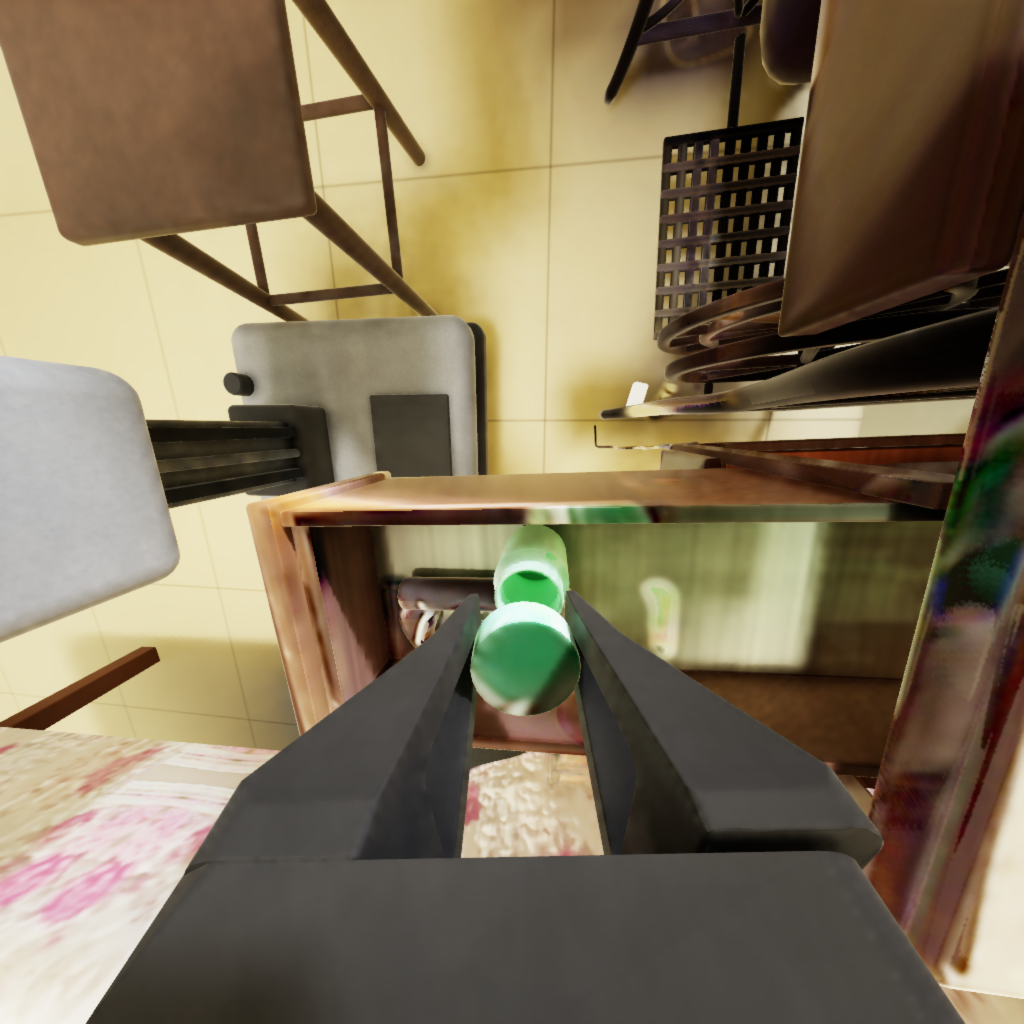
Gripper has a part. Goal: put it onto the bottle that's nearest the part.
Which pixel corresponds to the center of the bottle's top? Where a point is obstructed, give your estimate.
(528, 599)

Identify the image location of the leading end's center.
(524, 645)

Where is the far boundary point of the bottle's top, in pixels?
(524, 630)

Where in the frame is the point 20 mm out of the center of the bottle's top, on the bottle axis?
(523, 633)

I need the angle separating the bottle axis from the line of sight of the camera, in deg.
29°

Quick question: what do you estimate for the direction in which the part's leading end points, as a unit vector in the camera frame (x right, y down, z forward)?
[0.00, -0.23, 0.97]

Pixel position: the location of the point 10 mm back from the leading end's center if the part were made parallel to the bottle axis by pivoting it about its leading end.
(521, 669)

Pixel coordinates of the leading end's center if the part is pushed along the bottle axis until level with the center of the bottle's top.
(529, 608)

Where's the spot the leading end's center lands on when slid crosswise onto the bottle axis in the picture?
(523, 635)

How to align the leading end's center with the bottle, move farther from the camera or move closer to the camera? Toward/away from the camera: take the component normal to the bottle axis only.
Closer

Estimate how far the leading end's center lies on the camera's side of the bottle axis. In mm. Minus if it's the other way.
-3

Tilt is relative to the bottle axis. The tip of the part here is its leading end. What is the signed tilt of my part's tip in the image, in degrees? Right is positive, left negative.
-7°

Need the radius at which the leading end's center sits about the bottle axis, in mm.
3 mm
